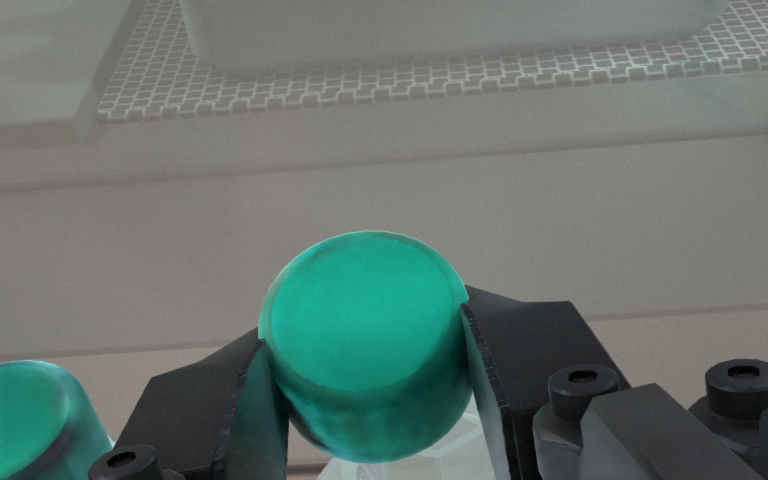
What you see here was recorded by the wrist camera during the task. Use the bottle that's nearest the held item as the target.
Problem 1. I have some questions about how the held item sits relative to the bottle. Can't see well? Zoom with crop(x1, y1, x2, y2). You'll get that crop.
crop(180, 40, 620, 480)
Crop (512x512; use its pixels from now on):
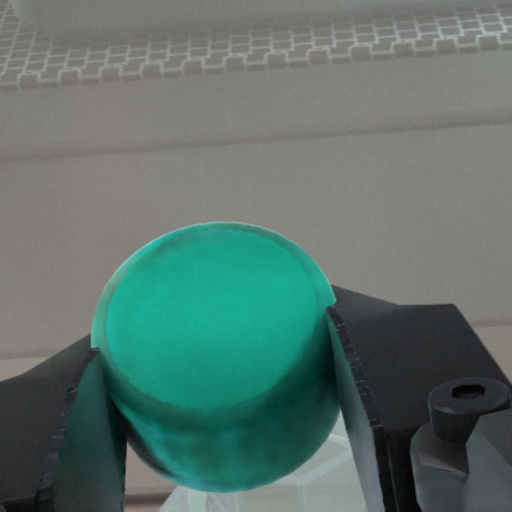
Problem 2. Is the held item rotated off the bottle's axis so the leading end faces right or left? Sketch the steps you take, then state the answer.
Leading end at [229, 385]
10 mm back along its center line: [219, 346]
If it were straight, that would be at [221, 333]
The difference has a component of 4.0 px left
At about 7.87 px/mm, that's 4.0 / 7.87 = 0.5 mm
Its top leans asin(0.5 / 10) = 3° that way, so its leading end points right
=> Right
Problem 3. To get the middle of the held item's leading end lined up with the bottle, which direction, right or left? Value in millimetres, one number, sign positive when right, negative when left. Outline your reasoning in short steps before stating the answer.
Leading end at [229, 385], bottle at [283, 413]
Gap along the axis ≈ 10.0 mm
Pushed straight on, it lands at [236, 433]
Its miss has a component of 49.6 px left
Scale that way ≈ 7.09 px/mm
Offset = 49.6 / 7.09 = 7.0 mm
=> +7.0
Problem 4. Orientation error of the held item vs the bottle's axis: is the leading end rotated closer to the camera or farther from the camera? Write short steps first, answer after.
If it were straight, the held item would be seen about 42° from end-on
It's seen about 30° from end-on
Its top leans 42 - 30 = 12° closer to the camera, so its leading end points farther from the camera
=> Farther
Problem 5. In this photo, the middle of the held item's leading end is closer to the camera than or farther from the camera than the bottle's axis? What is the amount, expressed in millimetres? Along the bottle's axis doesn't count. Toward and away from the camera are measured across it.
Closer, 2.6 mm
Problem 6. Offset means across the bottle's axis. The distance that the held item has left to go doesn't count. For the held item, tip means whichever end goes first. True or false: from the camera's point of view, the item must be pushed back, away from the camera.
True
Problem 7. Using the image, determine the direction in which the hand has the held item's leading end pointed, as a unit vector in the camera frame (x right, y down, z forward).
[0.12, 0.61, 0.78]
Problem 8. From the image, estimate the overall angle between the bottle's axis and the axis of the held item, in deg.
13 degrees
